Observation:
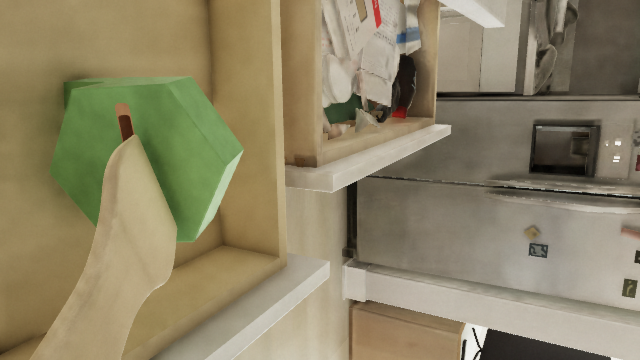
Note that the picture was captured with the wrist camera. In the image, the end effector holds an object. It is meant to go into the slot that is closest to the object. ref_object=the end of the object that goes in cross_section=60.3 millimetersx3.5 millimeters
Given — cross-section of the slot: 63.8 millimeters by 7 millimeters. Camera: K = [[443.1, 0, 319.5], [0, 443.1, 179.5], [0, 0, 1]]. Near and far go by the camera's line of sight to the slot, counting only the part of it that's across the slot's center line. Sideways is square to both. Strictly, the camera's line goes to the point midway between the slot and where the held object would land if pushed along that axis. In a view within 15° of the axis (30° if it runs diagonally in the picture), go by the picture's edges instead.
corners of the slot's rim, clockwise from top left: [117, 115], [129, 114], [151, 219], [140, 220]
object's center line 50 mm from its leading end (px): [143, 210]
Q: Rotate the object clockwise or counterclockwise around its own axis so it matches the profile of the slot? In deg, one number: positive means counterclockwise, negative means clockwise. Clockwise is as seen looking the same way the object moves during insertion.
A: -12
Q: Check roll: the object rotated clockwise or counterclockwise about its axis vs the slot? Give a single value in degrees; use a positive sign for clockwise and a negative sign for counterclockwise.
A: -12
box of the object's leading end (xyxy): [134, 136, 176, 225]
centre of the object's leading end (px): [156, 182]
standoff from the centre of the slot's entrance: 4 mm
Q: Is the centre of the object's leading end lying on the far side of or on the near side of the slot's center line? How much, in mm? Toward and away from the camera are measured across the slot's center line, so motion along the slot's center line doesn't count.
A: near side, 8 mm
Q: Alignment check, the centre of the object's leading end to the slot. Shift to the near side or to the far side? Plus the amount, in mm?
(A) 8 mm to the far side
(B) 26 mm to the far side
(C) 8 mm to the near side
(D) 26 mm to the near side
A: A
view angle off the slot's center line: 33°
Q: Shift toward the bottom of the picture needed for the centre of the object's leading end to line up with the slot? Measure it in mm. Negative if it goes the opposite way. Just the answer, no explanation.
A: -13
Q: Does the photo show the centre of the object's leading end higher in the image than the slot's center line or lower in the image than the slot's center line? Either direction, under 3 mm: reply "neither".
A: lower
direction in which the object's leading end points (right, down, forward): [-0.23, -0.25, 0.94]
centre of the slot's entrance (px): [135, 169]
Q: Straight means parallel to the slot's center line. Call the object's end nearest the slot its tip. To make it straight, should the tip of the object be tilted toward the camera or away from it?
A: The tip should be tilted 18° toward the camera.
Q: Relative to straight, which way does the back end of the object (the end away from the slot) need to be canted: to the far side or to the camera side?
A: Far side
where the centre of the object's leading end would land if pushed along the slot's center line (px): [159, 180]
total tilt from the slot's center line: 20°
